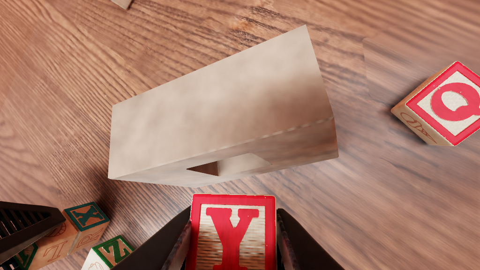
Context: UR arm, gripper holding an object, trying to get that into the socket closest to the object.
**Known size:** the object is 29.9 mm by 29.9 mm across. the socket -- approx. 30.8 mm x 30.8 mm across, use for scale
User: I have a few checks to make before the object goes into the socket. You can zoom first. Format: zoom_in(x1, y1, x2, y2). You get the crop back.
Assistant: zoom_in(120, 60, 330, 270)
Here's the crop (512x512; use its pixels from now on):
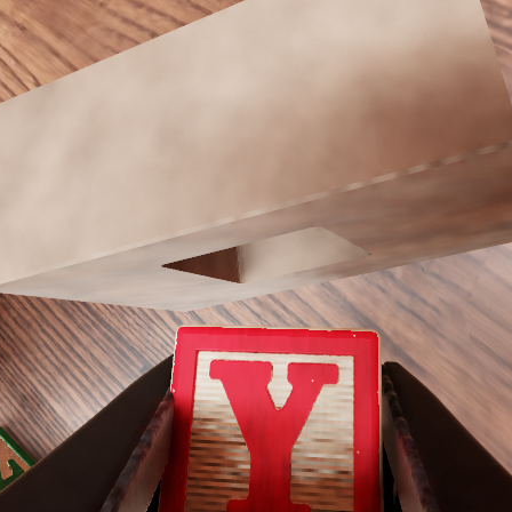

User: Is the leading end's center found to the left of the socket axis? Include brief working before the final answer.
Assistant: Leading end at (288, 333), socket at (273, 259)
Gap along the axis ≈ 14.5 mm
Pushed straight in, it lands at (277, 249)
Its miss has a component of 5.4 px to the right
Scale that way ≈ 5.45 px/mm
Offset = 5.4 / 5.45 = 1.0 mm
=> No

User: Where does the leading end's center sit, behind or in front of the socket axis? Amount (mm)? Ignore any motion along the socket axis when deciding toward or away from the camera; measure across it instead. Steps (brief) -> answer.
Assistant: Leading end at (288, 333), socket at (273, 259)
Gap along the axis ≈ 14.5 mm
Pushed straight in, it lands at (277, 249)
Its miss has a component of 10.2 px toward the viewer
Scale that way ≈ 1.22 px/mm
Offset = 10.2 / 1.22 = 8.4 mm
=> 8.4 mm in front

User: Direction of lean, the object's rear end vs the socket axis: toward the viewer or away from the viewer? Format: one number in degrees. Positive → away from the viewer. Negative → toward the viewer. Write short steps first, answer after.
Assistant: If it were straight, the object would be seen about 85° from end-on
It's seen about 86° from end-on
Its rear end leans 86 - 85 = 1° away from the viewer, so its leading end points toward the viewer
=> 1

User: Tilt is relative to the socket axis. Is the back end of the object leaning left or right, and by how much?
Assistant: Left, 10°

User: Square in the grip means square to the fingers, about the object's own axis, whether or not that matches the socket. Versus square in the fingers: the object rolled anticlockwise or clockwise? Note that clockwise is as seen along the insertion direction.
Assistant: Anticlockwise

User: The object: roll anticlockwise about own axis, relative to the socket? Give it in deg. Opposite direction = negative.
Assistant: -17

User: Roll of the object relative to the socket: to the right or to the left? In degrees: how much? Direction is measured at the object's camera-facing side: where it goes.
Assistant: 17° right

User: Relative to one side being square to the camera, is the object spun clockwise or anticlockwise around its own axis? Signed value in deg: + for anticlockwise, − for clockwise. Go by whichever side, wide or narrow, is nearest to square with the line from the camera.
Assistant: 8
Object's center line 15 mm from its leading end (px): (285, 430)
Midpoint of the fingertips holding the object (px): (288, 416)
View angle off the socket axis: 78°
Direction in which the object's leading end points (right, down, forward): [0.04, -0.94, 0.33]
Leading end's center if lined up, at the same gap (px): (283, 338)
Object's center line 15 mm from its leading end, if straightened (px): (301, 430)
